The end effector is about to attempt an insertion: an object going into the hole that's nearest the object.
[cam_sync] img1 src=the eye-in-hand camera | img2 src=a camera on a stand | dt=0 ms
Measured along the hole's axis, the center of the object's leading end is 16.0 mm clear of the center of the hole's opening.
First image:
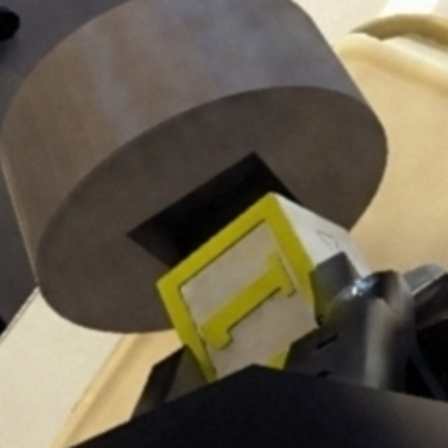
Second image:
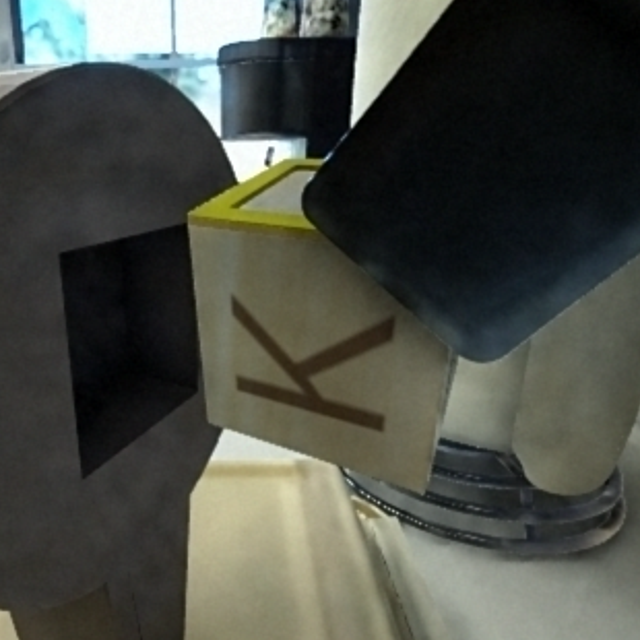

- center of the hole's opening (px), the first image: [222, 223]
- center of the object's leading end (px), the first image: [255, 254]
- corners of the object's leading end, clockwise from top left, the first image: [155, 283], [271, 190], [346, 228], [241, 309]
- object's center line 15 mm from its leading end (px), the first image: [288, 319]
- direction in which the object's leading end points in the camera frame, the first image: [-0.41, -0.67, 0.62]
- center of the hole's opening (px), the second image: [143, 337]
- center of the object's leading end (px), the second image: [247, 284]
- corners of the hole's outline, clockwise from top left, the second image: [58, 253], [193, 220], [198, 392], [81, 480]
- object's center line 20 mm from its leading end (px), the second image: [385, 308]
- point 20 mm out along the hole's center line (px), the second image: [255, 362]
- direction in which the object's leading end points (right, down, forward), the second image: [-0.87, -0.17, 0.47]
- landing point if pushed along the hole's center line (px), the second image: [160, 272]
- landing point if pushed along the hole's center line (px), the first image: [225, 192]
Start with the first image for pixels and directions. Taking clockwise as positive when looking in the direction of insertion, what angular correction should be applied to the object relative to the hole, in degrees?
11°
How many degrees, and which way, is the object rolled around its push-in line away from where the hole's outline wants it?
11° counterclockwise.
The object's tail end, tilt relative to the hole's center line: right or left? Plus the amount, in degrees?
right, 1°
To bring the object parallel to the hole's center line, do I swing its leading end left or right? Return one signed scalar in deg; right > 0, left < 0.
+1
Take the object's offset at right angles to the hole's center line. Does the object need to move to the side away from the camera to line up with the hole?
Yes
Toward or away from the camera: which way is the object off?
Toward the camera
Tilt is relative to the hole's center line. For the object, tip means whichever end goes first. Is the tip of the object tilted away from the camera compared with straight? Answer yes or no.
no
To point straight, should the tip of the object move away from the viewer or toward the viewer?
away
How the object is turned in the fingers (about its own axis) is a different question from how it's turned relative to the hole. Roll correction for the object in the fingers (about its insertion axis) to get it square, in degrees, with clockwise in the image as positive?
14°
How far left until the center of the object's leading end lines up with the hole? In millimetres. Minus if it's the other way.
+3
